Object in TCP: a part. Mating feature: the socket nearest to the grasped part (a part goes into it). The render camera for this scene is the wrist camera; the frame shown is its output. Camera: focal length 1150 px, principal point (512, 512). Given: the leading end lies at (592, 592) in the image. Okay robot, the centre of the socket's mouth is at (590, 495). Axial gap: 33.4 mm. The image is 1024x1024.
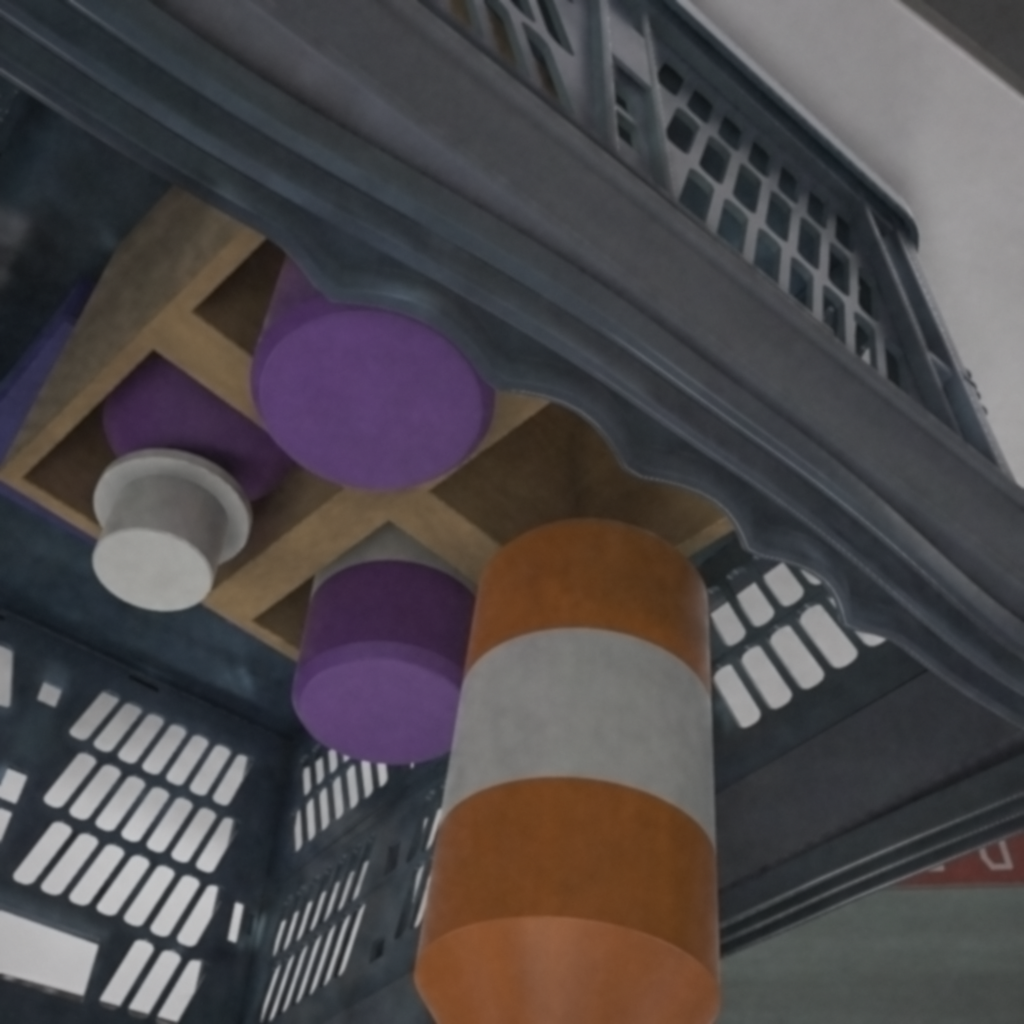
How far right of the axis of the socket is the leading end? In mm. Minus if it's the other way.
-0.2

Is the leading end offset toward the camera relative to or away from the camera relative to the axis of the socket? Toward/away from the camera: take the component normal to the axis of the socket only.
Toward

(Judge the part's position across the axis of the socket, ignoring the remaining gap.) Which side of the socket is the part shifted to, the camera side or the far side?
The camera side, 6.8 mm.

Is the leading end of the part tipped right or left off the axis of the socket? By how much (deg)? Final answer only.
4° right

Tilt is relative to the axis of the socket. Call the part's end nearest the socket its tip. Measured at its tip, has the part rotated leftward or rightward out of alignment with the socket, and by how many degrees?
Rightward, 4°

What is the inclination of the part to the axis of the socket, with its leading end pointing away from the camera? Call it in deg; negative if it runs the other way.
-1
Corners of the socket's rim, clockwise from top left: (428, 489), (603, 361), (753, 501), (579, 606)
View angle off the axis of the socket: 41°
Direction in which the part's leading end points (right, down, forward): [0.10, -0.68, 0.73]
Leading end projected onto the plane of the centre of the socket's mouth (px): (588, 469)
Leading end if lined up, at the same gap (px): (594, 618)
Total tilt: 4°
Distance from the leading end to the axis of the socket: 6.8 mm
